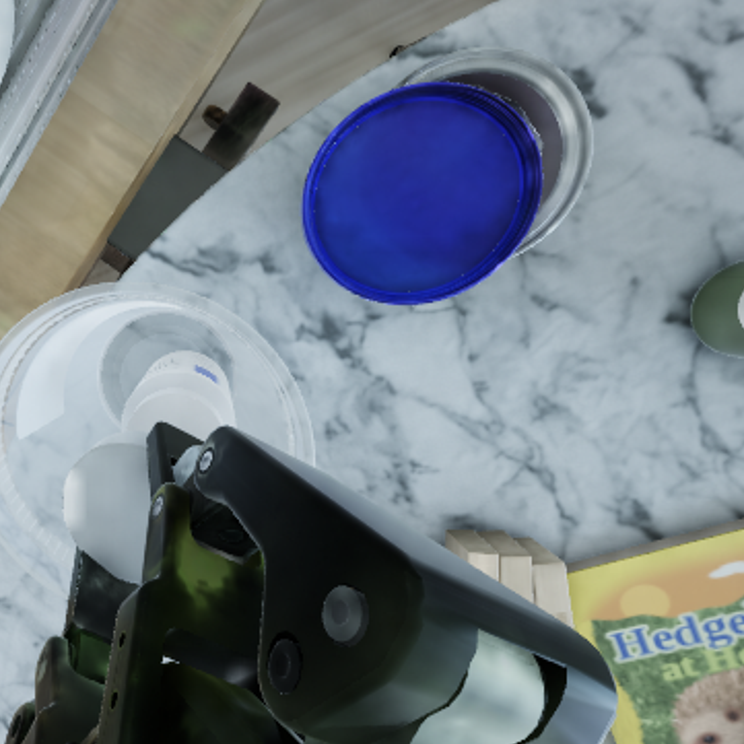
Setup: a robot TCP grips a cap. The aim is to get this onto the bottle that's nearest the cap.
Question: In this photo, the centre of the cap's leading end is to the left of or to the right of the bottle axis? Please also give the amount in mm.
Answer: 6.3 mm left

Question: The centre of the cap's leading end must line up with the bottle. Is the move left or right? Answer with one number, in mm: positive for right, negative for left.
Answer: 6.3

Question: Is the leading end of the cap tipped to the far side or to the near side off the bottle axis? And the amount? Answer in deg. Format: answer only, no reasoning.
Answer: 4° to the near side

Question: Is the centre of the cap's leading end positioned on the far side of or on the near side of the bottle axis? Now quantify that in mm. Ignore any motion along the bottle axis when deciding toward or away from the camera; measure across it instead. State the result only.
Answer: 8.8 mm to the far side

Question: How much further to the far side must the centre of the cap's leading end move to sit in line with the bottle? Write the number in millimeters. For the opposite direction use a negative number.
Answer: -8.8

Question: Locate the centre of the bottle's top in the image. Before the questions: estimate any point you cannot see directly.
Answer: [174, 443]

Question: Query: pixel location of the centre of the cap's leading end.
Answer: [141, 497]

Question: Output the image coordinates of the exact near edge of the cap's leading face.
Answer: [157, 434]

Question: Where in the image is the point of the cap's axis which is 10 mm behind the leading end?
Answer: [131, 511]

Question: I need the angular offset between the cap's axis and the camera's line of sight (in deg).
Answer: 32

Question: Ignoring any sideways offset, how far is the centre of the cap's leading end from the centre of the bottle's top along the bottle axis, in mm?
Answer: Unclear at this size: probably 23 to 43 mm. A closer look would settle it.

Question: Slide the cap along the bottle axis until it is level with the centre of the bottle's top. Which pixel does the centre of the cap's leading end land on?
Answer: [154, 458]

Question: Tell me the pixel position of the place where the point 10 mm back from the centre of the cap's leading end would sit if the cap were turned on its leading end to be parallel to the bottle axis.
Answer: [137, 511]
